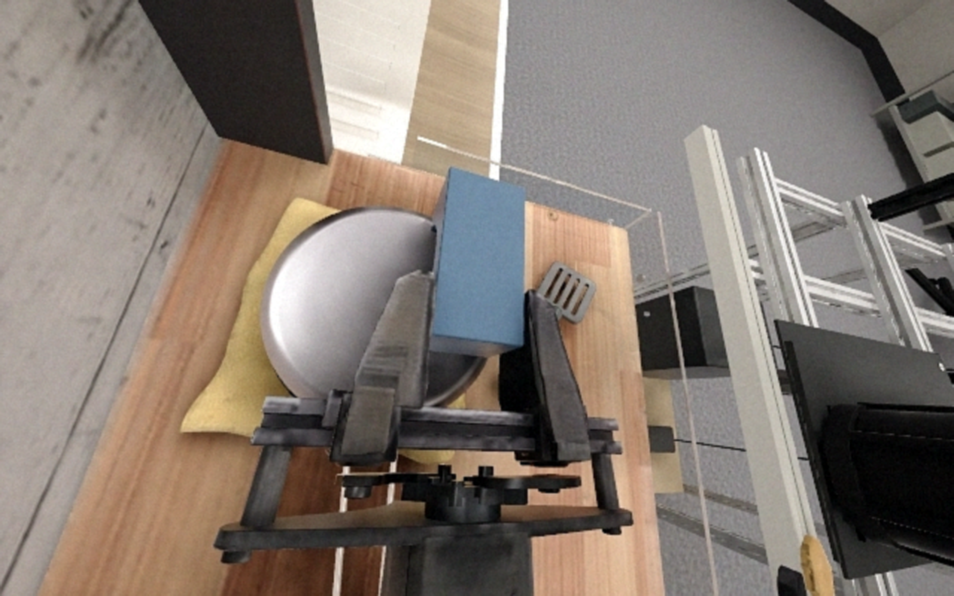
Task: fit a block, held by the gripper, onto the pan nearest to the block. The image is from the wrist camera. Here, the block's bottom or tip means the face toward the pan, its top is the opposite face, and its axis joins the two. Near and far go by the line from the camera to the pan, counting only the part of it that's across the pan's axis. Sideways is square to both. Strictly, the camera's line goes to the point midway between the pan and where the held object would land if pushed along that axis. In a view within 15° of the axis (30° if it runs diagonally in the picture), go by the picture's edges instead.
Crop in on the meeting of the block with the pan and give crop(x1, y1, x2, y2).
crop(190, 70, 680, 560)
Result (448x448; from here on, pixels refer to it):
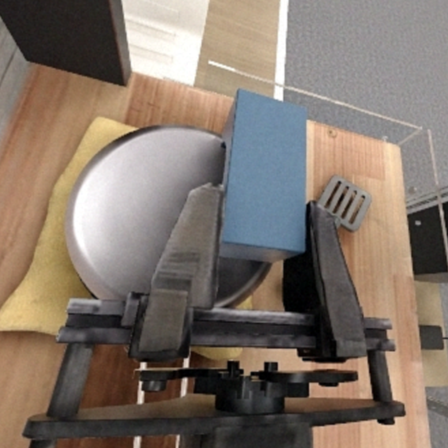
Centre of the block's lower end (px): (247, 192)
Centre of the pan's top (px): (186, 212)
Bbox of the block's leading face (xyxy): [206, 128, 280, 263]
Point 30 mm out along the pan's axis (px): (193, 188)
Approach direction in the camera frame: [-0.32, 0.28, 0.90]
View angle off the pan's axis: 16°
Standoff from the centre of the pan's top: 1 mm
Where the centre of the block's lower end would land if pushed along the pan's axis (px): (246, 193)
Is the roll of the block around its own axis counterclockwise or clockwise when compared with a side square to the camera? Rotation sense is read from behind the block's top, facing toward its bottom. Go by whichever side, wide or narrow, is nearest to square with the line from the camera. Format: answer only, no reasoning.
Counterclockwise
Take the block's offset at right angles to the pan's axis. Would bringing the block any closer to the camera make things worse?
No
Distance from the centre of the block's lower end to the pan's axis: 29 mm
